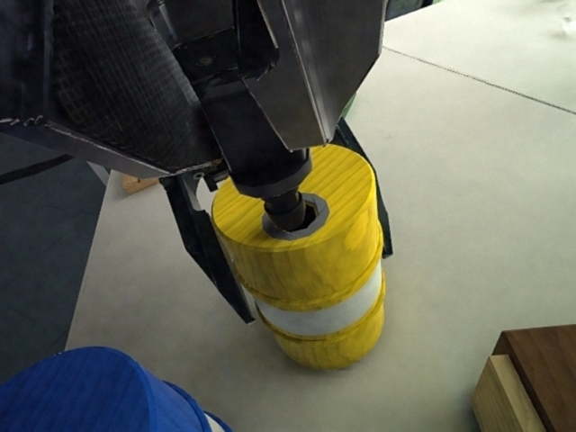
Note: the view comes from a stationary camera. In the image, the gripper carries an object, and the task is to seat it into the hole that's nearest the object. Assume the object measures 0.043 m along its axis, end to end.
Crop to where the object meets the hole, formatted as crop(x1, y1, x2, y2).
crop(190, 100, 390, 300)
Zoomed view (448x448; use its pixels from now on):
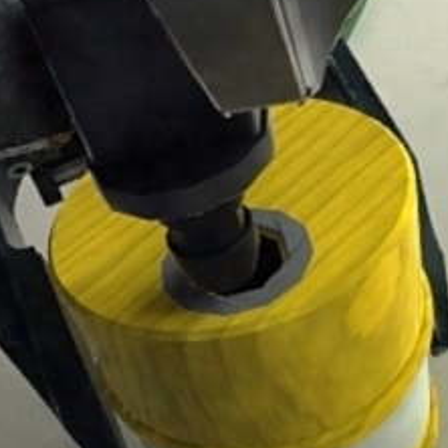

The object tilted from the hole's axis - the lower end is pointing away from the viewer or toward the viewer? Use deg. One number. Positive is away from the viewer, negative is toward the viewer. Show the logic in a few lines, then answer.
If it were straight, the object would be seen about 48° from end-on
It's seen about 47° from end-on
Its top leans 48 - 47 = 1° toward the viewer, so its lower end points away from the viewer
=> +1

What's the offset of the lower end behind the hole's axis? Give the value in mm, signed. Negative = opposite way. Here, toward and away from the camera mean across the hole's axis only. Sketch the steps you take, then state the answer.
Lower end at (223, 268), hole at (235, 257)
Gap along the axis ≈ 1.3 mm
Pushed straight in, it lands at (225, 275)
Its miss has a component of 13.6 px toward the viewer
Scale that way ≈ 4.66 px/mm
Offset = 13.6 / 4.66 = 2.9 mm
=> -2.9
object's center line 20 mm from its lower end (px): (183, 153)
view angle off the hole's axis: 49°
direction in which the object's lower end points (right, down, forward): [0.24, 0.70, 0.67]
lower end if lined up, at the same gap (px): (233, 251)
